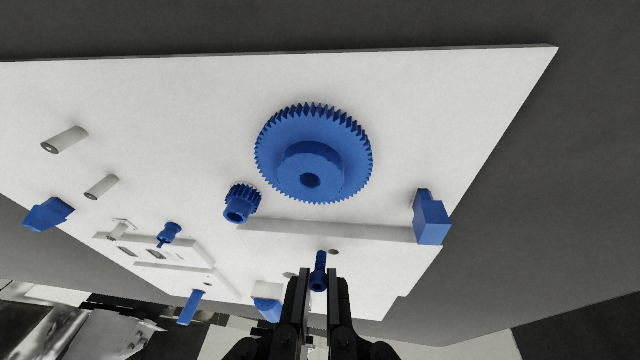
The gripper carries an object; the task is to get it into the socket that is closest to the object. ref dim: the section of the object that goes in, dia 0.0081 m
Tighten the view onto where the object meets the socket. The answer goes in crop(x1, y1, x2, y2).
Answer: crop(270, 210, 370, 310)
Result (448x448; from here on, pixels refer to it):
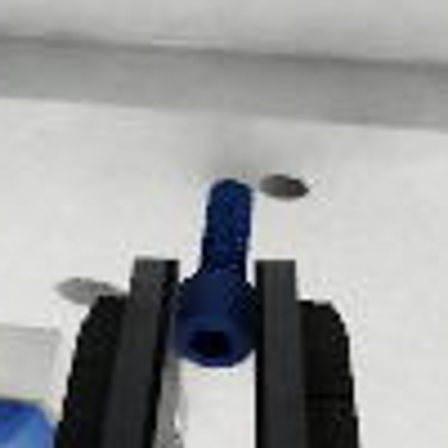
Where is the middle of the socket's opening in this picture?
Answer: [283, 188]
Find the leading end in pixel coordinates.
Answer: [231, 193]
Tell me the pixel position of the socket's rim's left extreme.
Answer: [258, 185]
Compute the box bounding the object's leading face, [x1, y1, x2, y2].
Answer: [208, 177, 254, 209]
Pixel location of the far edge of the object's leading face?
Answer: [230, 209]
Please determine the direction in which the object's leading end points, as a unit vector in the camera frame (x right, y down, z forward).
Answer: [0.10, -0.47, 0.87]
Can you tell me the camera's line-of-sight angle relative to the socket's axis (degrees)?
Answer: 63
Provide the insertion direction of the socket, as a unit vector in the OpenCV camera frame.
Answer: [0.12, -0.69, 0.72]
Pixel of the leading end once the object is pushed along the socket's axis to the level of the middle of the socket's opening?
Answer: [232, 182]
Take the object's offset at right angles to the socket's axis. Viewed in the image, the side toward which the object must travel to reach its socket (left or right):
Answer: Right
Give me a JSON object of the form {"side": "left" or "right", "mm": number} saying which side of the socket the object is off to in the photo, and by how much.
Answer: {"side": "left", "mm": 9}
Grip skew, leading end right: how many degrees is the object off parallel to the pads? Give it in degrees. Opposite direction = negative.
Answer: 4
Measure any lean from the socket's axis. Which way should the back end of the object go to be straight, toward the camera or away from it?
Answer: Away from the camera, by 15°.
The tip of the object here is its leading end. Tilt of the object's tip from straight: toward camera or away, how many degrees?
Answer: Away, 15°
